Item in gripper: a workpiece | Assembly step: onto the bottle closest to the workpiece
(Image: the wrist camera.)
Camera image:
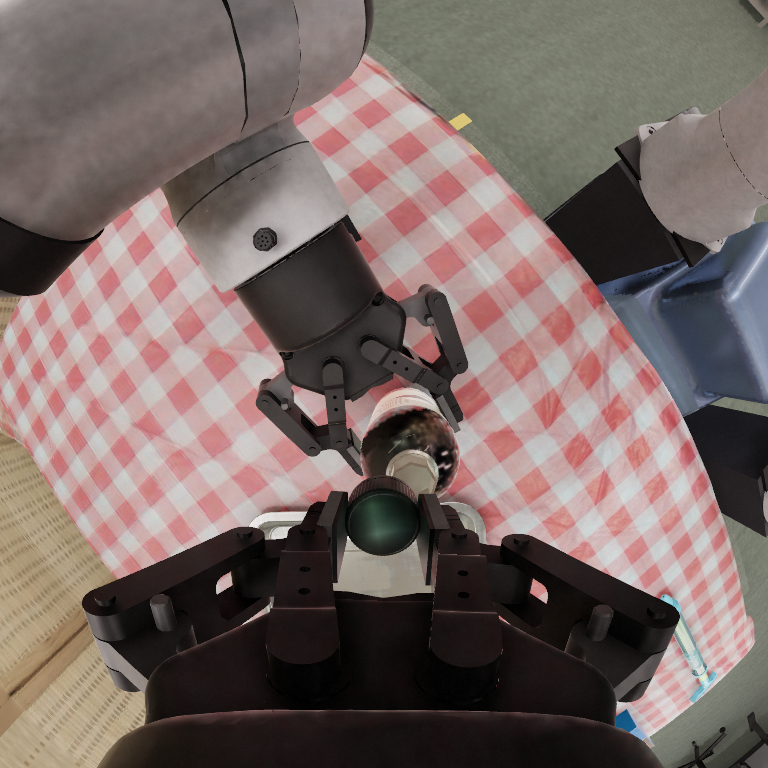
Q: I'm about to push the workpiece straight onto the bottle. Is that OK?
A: Not yet. Shift the workpiece 14.2 mm to the right and 2.0 mm further from the camera. Then push it straight on.
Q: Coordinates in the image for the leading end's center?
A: (382, 507)
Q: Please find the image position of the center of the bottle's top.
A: (413, 484)
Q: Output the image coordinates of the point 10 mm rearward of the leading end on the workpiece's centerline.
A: (382, 517)
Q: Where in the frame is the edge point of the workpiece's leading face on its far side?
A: (384, 538)
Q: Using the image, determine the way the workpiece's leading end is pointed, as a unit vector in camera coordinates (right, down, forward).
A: [0.00, -0.08, 1.00]
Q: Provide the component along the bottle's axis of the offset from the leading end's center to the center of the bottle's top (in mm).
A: 33.1 mm
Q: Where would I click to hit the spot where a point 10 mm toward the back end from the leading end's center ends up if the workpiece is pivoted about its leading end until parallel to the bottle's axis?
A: (382, 517)
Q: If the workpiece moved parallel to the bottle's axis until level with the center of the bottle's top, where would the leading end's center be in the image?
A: (385, 481)
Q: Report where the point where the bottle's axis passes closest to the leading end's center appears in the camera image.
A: (416, 511)
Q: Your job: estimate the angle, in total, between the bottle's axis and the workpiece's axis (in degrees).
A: 2°
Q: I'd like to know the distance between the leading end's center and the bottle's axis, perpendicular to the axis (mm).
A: 14.4 mm
